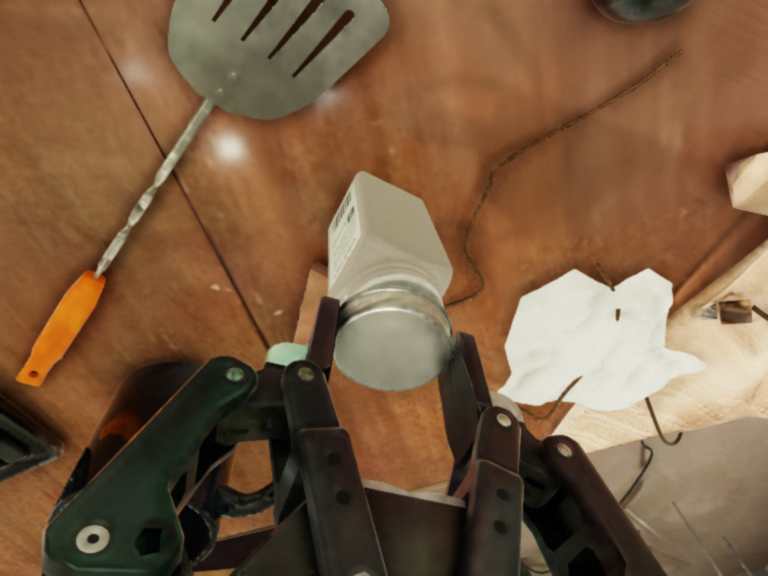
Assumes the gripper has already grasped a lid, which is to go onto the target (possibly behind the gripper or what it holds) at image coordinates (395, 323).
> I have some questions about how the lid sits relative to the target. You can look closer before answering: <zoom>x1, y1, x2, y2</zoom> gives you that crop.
<zoom>300, 230, 510, 440</zoom>
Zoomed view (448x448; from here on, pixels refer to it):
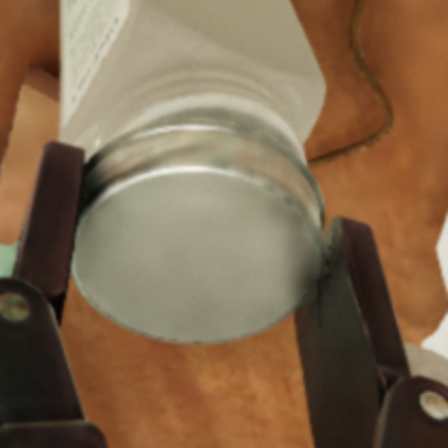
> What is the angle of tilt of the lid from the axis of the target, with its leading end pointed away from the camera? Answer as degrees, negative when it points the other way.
-6
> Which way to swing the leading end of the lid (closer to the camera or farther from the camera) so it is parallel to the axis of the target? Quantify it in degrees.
6 degrees farther
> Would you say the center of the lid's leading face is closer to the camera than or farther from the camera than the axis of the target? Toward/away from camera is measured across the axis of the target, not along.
Closer
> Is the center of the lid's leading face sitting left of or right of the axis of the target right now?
Left
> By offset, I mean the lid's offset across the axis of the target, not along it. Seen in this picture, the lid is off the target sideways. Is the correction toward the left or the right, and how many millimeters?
Toward the right, 1.8 mm
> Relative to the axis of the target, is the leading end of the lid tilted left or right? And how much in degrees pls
7 degrees right
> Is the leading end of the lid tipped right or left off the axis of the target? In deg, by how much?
7 degrees right
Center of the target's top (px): (203, 198)
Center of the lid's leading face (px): (195, 216)
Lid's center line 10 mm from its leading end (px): (194, 257)
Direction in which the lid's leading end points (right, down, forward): [0.03, -0.62, 0.79]
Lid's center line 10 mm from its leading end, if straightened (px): (201, 252)
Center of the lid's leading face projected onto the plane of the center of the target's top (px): (192, 197)
